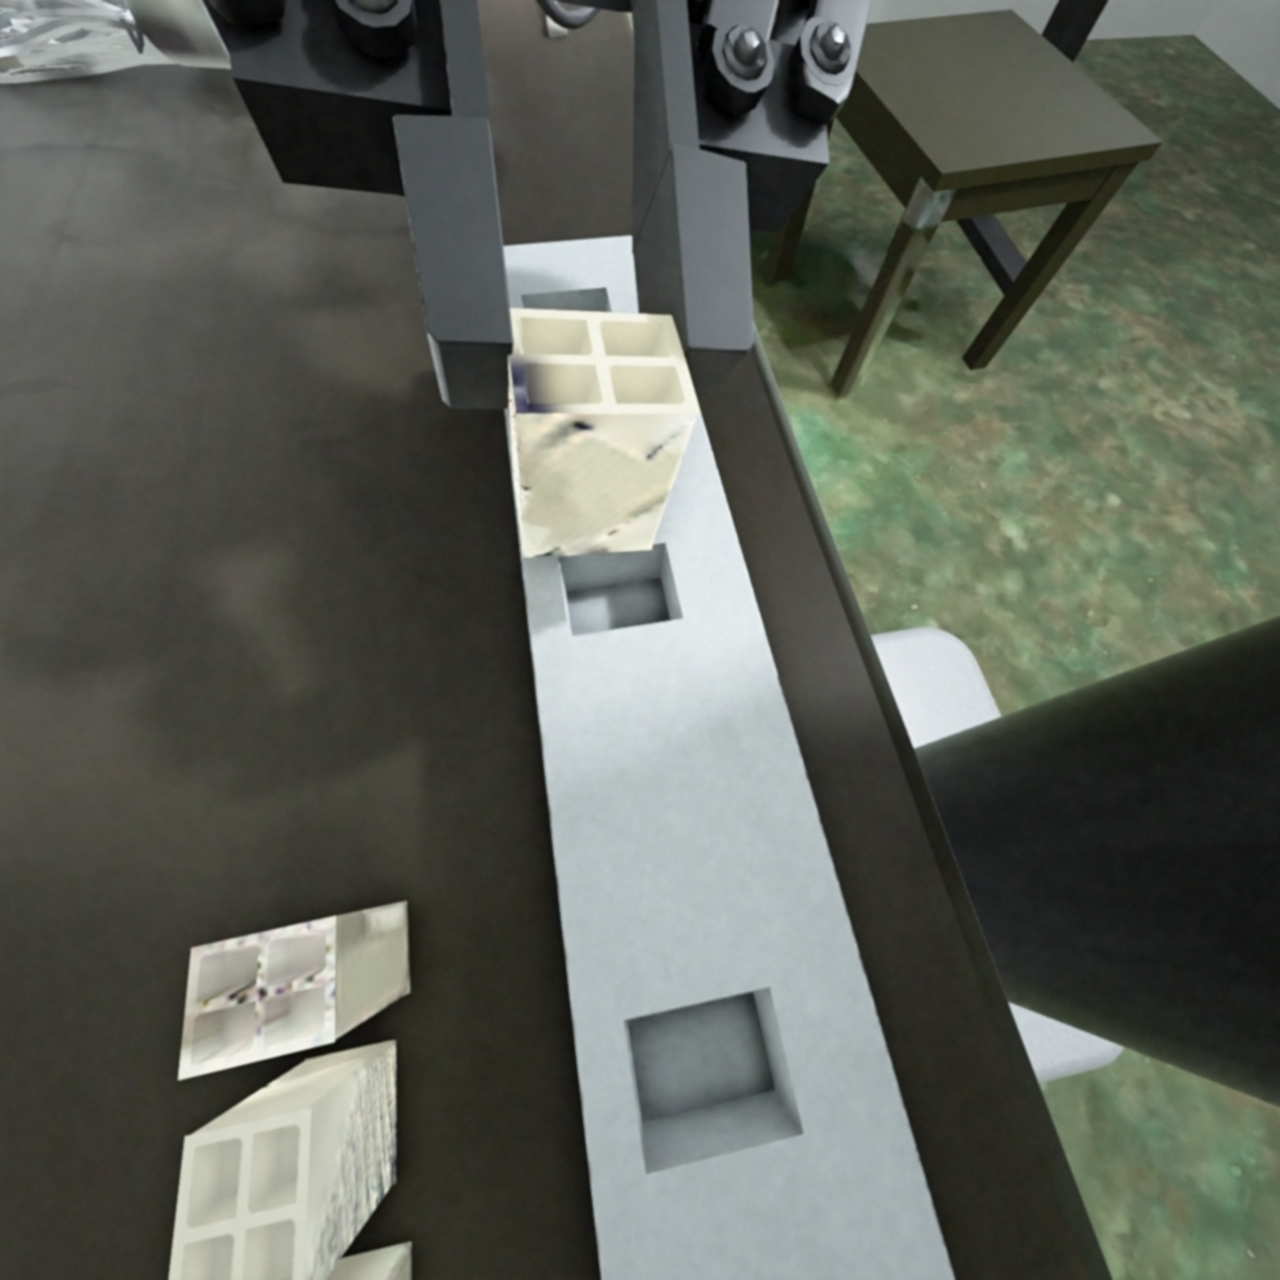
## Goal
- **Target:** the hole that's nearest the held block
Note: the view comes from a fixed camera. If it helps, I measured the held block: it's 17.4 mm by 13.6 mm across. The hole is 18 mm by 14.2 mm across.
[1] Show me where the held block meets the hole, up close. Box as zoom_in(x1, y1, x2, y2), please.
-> zoom_in(410, 360, 790, 740)
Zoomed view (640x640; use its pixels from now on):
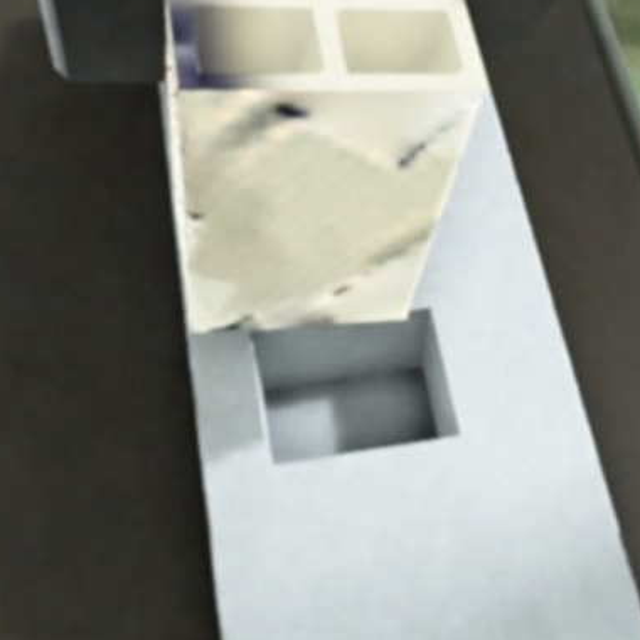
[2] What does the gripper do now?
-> Swing the held block's upper end 8 degrees left, pivoting on its lower end. Shift the held block 4.7 mm right and 4.9 mm closer to the camera. Then slide it straight in.
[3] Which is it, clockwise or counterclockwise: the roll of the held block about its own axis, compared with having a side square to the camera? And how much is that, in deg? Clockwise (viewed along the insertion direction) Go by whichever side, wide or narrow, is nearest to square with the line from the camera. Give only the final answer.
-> 14 degrees counterclockwise
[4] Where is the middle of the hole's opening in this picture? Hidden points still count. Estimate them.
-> [352, 383]
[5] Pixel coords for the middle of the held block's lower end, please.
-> [290, 254]
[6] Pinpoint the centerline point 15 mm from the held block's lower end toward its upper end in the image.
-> [307, 117]
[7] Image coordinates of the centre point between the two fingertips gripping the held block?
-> [304, 42]
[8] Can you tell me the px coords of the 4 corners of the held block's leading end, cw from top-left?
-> [174, 191], [378, 185], [407, 318], [191, 332]
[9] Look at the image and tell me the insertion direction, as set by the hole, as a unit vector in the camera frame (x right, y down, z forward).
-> [-0.03, 0.38, 0.92]
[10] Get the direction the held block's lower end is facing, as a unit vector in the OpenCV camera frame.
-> [-0.17, 0.39, 0.91]
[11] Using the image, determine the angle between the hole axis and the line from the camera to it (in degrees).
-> 28
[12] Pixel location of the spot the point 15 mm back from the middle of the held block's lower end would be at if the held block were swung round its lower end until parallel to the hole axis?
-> [274, 118]
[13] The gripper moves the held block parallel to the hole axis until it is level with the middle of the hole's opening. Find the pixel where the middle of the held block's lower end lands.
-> [300, 341]
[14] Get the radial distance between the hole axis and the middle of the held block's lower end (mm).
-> 6.8
